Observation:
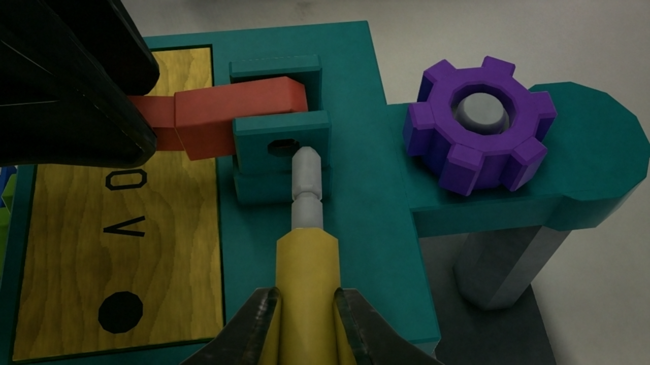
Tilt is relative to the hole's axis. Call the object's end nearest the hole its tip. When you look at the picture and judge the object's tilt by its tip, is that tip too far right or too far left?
The tip is too far right.

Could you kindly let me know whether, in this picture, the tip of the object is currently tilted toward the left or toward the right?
The tip is tilted toward the right.

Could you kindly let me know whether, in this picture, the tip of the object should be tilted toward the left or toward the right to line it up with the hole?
The tip should be tilted toward the left.

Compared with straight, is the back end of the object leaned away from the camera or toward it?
Toward the camera

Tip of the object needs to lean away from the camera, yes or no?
No

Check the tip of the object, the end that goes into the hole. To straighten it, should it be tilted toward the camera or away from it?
Toward the camera

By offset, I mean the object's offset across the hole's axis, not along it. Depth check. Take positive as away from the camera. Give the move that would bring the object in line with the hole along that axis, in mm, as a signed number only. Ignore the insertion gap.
+3.7

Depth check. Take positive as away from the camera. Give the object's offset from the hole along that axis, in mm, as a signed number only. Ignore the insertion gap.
-3.7

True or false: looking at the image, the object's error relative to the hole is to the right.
True
